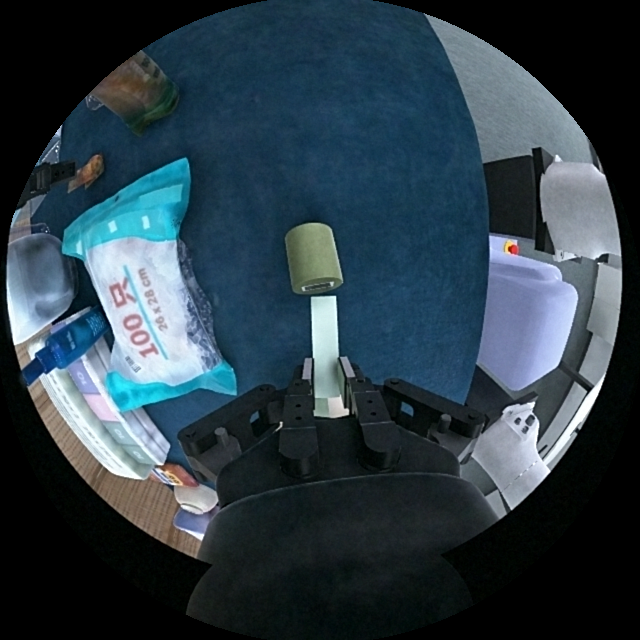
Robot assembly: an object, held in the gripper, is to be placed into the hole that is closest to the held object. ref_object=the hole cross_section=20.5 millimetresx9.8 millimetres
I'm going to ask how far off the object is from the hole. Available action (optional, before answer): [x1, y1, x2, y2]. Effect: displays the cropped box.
[270, 270, 390, 390]
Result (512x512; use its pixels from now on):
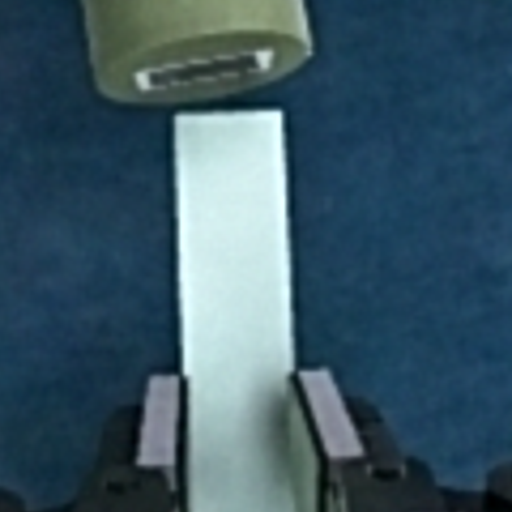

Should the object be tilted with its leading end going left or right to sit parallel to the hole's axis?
left

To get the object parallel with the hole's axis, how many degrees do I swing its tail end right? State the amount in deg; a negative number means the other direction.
8

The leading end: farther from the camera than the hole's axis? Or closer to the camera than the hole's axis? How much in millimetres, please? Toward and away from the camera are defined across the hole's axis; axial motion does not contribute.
Can't tell exactly from this view: probably between 0.0 mm and 12.0 mm farther. A closer look or another angle would help.

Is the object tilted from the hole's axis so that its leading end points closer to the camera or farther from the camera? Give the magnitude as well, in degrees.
0°

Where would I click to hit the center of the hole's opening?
(204, 70)

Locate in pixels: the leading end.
(227, 118)

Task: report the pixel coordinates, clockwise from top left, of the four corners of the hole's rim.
(146, 72), (261, 52), (259, 69), (150, 87)

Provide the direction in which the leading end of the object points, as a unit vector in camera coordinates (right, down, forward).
[-0.04, -0.99, 0.14]

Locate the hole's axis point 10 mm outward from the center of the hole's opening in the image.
(214, 123)

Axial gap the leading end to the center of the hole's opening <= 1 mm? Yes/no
no

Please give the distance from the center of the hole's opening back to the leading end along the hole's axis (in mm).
8.6

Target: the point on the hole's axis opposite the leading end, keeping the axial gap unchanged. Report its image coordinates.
(212, 115)

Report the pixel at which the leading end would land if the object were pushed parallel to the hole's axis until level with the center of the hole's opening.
(219, 74)
